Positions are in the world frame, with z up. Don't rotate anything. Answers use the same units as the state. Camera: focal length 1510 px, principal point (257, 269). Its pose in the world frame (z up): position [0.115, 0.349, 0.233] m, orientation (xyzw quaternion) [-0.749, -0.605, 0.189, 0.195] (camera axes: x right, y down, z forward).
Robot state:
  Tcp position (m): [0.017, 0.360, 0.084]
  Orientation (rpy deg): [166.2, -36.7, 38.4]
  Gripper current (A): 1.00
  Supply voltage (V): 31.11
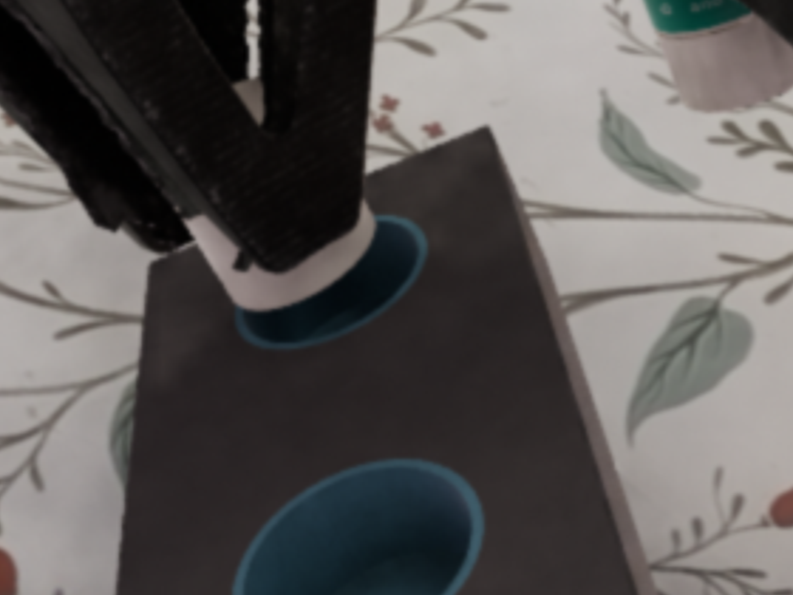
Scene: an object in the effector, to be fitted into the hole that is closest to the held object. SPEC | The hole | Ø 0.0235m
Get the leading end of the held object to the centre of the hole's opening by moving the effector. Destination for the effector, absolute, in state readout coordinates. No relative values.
[0.018, 0.363, 0.080]

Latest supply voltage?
31.11 V
